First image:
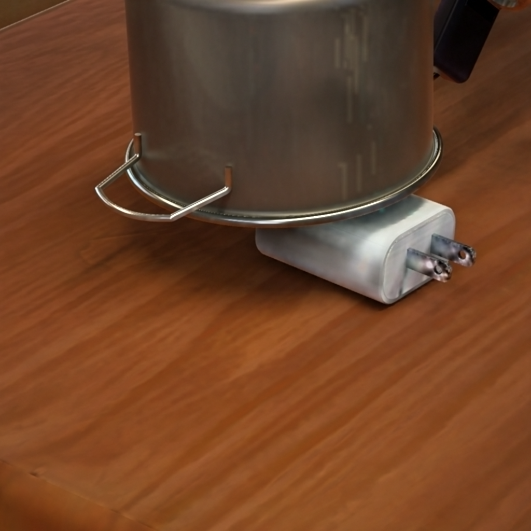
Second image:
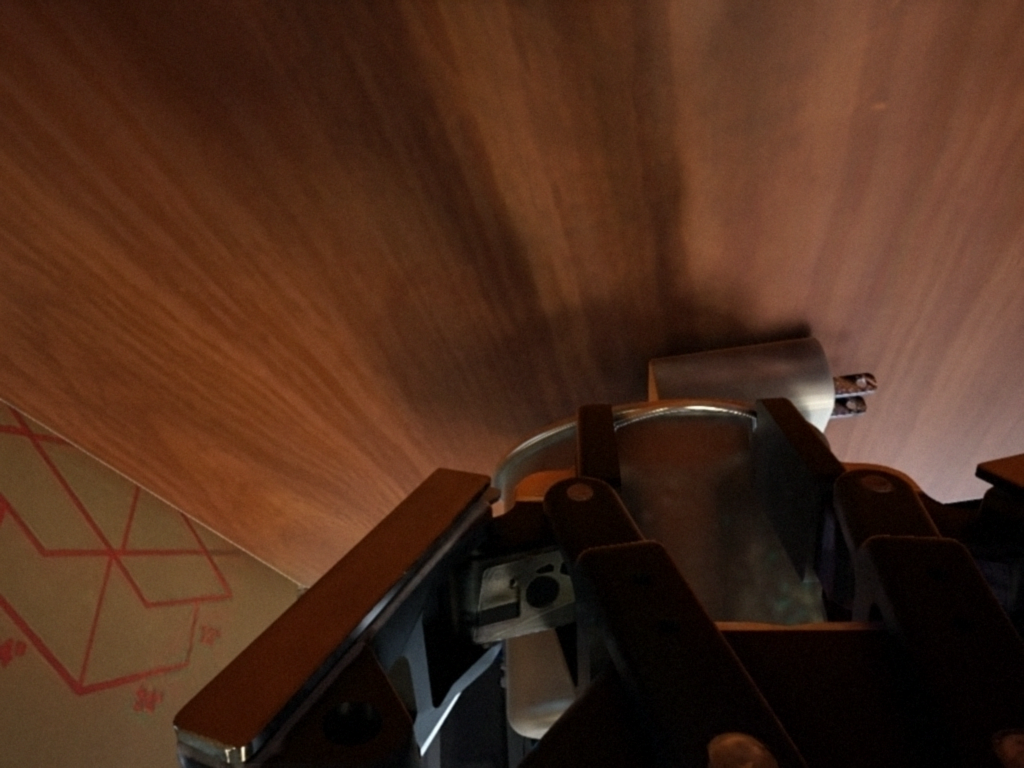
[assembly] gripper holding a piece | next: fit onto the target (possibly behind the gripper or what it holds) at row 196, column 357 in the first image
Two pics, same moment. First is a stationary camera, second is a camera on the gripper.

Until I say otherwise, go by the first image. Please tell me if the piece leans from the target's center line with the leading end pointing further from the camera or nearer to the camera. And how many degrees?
further, 1 degree
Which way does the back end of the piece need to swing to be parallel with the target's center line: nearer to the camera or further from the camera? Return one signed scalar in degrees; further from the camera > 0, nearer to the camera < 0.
1
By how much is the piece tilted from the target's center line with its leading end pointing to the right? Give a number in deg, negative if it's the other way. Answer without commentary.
5
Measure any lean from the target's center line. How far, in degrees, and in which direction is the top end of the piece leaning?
5° to the left
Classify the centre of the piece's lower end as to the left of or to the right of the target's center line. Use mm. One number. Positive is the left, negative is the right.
23.0
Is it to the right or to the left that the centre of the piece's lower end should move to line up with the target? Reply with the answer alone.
right
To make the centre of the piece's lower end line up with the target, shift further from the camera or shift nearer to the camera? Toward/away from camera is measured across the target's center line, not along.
nearer
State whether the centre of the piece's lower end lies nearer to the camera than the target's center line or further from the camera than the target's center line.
further
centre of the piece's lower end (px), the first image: [284, 155]
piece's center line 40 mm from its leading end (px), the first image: [279, 33]
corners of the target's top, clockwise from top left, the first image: [264, 187], [324, 157], [451, 204], [393, 238]
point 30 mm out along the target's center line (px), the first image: [364, 104]
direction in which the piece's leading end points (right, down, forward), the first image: [0.04, 0.88, 0.48]
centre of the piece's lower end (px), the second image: [655, 473]
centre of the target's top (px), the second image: [742, 439]
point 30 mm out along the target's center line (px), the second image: [767, 537]
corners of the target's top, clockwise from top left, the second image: [660, 425], [837, 403], [816, 452], [659, 471]
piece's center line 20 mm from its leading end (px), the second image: [663, 540]
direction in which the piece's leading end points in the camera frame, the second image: [-0.02, -0.88, 0.48]
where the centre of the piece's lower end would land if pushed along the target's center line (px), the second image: [652, 455]
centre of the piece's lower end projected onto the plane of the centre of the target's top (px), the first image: [283, 173]
